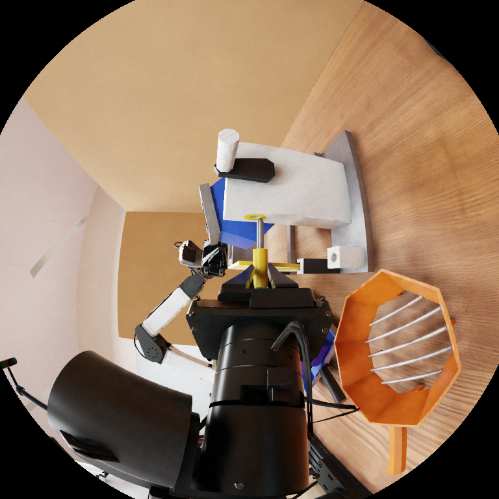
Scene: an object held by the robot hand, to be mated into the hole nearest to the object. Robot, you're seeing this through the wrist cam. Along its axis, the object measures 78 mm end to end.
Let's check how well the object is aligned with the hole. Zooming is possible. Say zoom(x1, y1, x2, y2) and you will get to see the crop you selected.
zoom(210, 170, 310, 270)
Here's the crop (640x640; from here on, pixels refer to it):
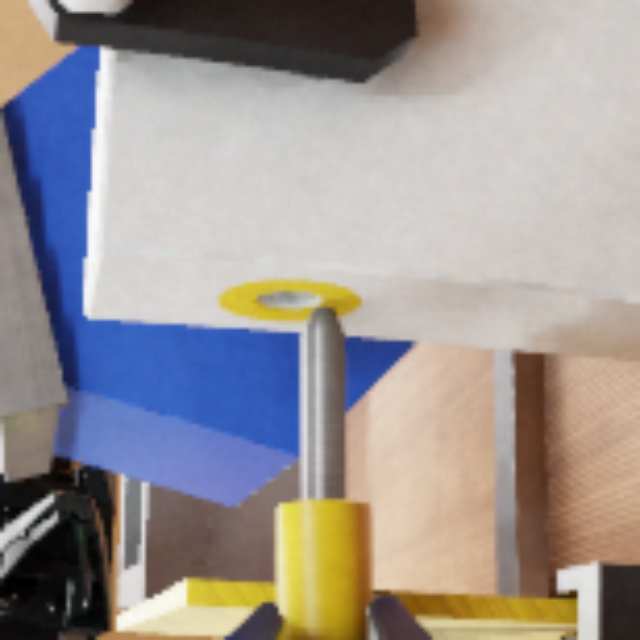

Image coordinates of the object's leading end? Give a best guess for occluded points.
[323, 309]

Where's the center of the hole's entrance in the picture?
[289, 301]

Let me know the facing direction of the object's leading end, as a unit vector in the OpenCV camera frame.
[0.01, -0.99, 0.15]

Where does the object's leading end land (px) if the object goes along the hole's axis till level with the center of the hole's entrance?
[323, 304]

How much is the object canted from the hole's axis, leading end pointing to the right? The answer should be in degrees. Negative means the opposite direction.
-1

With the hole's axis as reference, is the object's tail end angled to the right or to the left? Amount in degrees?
1 degree right

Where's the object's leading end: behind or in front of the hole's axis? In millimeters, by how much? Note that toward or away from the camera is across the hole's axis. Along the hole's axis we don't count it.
Hard to tell from this view: somewhere between 5.0 mm in front and 6.0 mm behind. A closer look or another angle would help.

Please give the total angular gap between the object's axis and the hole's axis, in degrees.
1

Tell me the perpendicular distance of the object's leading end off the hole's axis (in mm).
6.4
